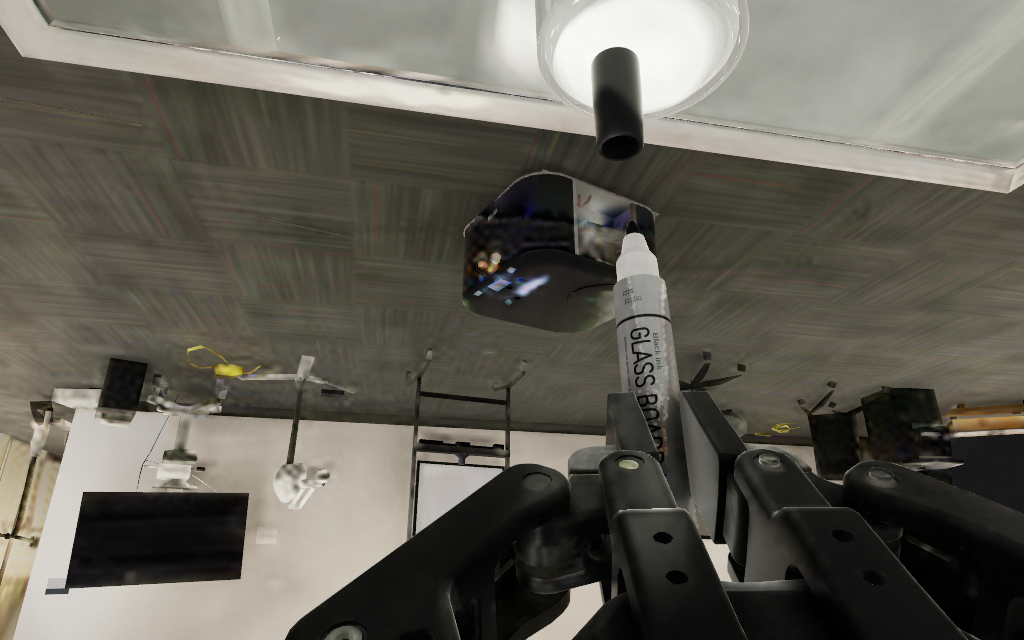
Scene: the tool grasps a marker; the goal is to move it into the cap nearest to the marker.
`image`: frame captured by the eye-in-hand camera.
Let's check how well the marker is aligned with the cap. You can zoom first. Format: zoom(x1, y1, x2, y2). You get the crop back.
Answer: zoom(480, 50, 770, 340)
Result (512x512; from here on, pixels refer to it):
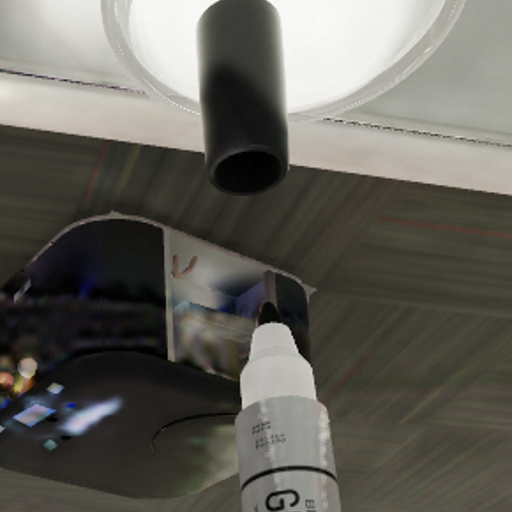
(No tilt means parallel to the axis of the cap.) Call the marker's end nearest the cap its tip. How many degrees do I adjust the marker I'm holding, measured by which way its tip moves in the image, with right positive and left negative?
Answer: 2°
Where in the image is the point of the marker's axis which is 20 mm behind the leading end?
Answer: (278, 398)
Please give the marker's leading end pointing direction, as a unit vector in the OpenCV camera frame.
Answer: [-0.01, -0.89, 0.46]
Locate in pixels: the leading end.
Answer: (267, 303)
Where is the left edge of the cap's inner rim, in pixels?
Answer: (213, 176)
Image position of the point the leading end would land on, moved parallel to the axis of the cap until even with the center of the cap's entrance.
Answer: (256, 147)
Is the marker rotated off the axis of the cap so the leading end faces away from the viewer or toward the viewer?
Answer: Away
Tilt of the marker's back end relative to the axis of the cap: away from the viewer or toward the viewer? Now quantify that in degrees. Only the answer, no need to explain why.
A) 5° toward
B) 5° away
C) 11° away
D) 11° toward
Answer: A
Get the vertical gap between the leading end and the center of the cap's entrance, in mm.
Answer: 35 mm
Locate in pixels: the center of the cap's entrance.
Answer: (248, 172)
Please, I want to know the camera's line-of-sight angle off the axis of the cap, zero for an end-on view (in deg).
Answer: 53°
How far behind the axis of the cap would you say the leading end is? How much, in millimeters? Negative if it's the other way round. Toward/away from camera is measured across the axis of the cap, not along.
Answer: -7
